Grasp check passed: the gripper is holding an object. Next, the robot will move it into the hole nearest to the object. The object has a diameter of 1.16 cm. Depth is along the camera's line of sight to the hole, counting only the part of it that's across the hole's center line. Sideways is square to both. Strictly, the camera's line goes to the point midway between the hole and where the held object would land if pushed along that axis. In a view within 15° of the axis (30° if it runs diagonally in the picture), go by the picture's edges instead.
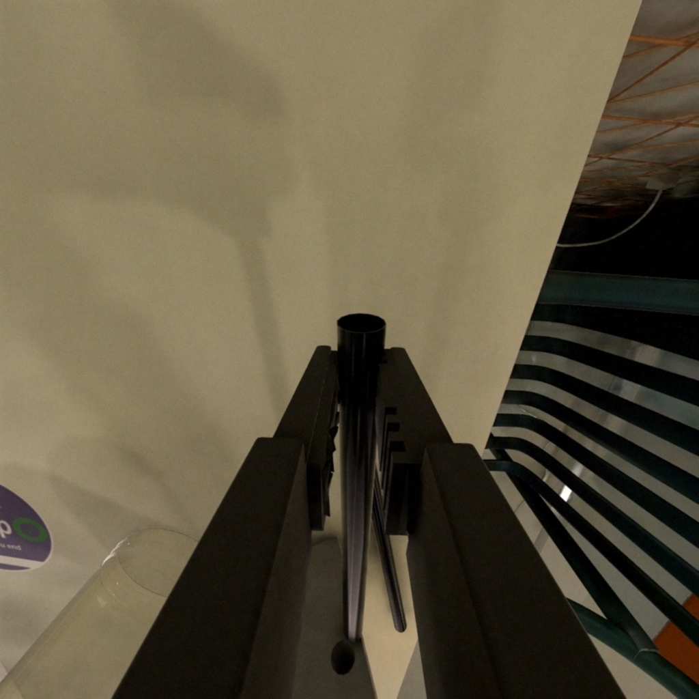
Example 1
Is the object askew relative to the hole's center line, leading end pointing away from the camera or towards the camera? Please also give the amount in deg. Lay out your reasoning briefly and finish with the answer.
Leading end at (352, 628)
50 mm back along its center line: (353, 592)
If it were straight, that would be at (335, 572)
The difference has a component of 25.4 px towards the camera
At about 2.05 px/mm, that's 25.4 / 2.05 = 12.4 mm
Its tail end leans asin(12.4 / 50) = 14° that way, so its leading end points away from the camera
=> Away, 14°
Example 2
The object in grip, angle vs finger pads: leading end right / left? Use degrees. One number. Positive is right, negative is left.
0
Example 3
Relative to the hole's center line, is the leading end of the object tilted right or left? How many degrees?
Left, 6°
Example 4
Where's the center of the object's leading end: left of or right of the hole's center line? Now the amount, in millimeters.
Right, 10.0 mm
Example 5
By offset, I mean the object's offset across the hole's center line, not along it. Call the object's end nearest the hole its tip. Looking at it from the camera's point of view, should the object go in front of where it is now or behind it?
front
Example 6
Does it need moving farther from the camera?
No.
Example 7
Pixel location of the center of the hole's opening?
(342, 656)
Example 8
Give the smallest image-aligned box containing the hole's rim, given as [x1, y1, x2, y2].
[330, 639, 354, 674]
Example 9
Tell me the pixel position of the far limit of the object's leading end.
(348, 616)
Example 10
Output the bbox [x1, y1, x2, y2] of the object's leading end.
[343, 615, 362, 642]
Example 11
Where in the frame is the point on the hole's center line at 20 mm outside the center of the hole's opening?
(335, 635)
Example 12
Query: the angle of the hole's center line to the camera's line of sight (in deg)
25°
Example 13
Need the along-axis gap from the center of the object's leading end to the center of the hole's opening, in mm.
1.8 mm
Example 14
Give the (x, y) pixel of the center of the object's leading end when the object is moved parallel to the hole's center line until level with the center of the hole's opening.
(353, 630)
